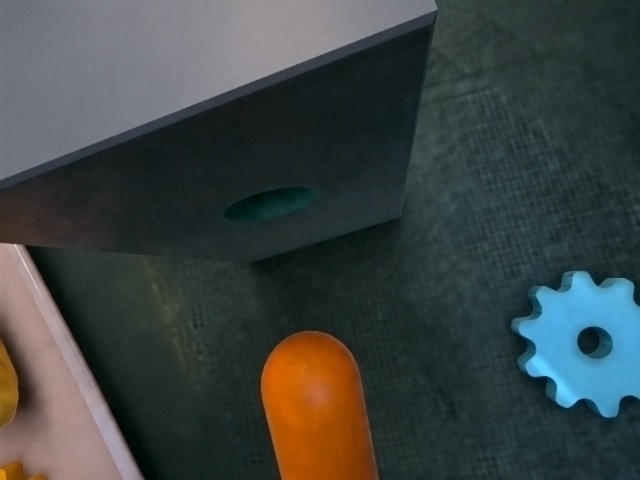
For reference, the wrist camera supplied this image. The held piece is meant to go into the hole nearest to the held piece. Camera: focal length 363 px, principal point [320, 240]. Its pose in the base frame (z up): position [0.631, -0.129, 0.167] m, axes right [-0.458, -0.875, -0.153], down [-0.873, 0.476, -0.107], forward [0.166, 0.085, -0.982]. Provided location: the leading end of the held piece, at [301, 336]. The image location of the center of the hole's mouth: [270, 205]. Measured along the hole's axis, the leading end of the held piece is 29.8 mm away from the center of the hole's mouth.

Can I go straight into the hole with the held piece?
No. Tilt the held piece's tail end 3 degrees to the right and 20 degrees nearer to the camera, pivoting on its leading end. Move the held piece 15.5 mm further from the camera. Then push it straight in.

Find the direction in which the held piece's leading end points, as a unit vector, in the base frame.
[0.89, -0.32, 0.32]

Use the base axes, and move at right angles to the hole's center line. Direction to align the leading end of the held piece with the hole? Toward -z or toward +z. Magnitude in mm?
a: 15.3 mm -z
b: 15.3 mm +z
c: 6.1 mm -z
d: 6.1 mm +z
a

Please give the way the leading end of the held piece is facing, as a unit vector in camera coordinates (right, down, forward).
[-0.18, -0.96, -0.20]

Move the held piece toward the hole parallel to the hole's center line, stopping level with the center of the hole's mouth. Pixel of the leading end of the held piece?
[261, 185]
